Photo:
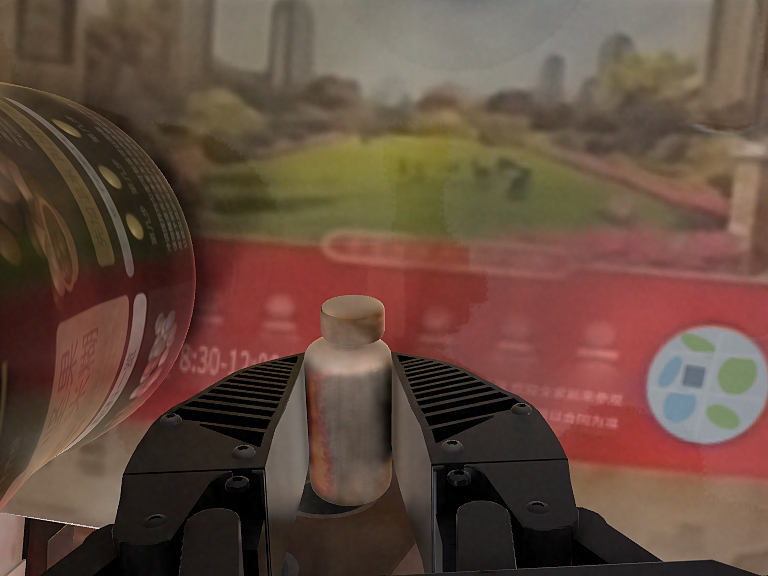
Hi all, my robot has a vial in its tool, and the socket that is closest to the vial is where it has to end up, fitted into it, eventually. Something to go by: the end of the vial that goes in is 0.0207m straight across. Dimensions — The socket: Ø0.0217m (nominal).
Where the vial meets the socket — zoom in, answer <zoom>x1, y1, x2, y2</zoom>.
<zoom>140, 176, 540, 576</zoom>
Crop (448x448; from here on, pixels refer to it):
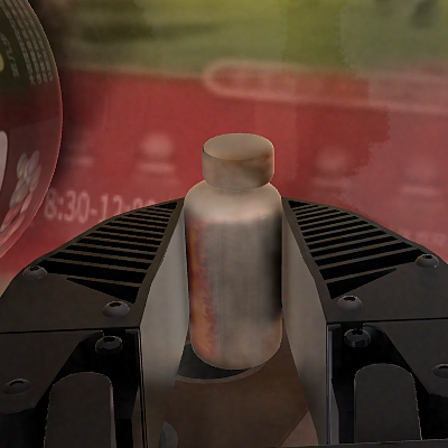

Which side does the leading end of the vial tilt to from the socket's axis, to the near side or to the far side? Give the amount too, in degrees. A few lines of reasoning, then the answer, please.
If it were straight, the vial would be seen about 67° from end-on
It's seen about 53° from end-on
Its rear end leans 67 - 53 = 14° to the near side, so its leading end points to the far side
Answer: Far side, 14°

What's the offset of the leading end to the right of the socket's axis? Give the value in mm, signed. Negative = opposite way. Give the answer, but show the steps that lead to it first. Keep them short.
Leading end at (236, 343), socket at (211, 358)
Gap along the axis ≈ 5.6 mm
Pushed straight in, it lands at (236, 367)
Its miss has a component of 25.0 px right
Scale that way ≈ 4.34 px/mm
Offset = 25.0 / 4.34 = 5.8 mm
Answer: 5.8

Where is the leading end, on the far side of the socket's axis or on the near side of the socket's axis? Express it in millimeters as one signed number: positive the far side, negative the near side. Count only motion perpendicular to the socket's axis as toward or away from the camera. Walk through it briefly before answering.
Leading end at (236, 343), socket at (211, 358)
Gap along the axis ≈ 5.6 mm
Pushed straight in, it lands at (236, 367)
Its miss has a component of 9.5 px to the near side
Scale that way ≈ 1.82 px/mm
Offset = 9.5 / 1.82 = 5.2 mm
Answer: -5.2

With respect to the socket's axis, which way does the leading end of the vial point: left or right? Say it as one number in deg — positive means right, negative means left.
0

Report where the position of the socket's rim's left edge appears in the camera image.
(164, 360)

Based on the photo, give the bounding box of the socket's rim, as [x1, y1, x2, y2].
[165, 340, 257, 379]

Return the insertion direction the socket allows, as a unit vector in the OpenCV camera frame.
[0.01, 0.99, 0.12]

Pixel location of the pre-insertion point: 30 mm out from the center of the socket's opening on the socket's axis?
(208, 233)

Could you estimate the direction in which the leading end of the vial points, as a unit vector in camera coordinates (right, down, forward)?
[0.00, 0.93, 0.37]

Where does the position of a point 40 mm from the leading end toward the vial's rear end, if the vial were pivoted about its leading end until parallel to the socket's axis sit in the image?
(233, 170)
